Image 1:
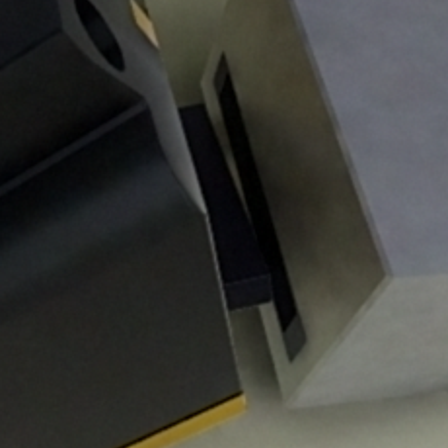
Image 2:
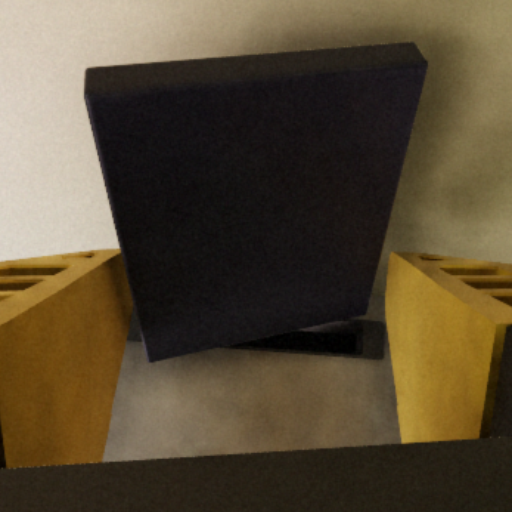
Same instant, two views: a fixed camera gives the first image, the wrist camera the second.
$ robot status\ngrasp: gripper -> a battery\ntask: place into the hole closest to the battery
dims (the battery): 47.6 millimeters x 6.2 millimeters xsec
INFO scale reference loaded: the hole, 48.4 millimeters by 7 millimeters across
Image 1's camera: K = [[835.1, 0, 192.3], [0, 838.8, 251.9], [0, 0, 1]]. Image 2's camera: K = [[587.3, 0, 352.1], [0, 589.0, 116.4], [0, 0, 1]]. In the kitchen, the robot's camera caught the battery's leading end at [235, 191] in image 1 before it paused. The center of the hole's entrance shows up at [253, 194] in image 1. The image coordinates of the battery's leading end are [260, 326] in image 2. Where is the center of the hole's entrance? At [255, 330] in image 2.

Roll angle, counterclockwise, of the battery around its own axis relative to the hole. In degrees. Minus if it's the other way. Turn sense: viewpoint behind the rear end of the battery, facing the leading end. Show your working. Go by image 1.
Across its leading end, its midline runs from [234, 176] to [237, 205]
Matched to the hole, that would run from [235, 180] to [235, 201]
So it's rolled about 18° counterclockwise
Answer: 18
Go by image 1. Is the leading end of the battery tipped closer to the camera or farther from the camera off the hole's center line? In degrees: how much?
12° closer
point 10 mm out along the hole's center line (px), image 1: [196, 196]
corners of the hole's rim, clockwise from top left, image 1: [228, 71], [297, 313], [283, 334], [218, 98]
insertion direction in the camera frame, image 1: [0.96, -0.05, 0.28]
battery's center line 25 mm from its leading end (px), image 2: [262, 258]
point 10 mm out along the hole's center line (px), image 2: [255, 319]
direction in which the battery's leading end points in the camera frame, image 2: [-0.12, 0.75, 0.66]
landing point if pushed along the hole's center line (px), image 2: [260, 329]
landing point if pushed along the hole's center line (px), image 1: [251, 190]
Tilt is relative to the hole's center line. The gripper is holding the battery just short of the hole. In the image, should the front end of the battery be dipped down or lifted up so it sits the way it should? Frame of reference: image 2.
up
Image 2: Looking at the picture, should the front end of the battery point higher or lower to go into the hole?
higher
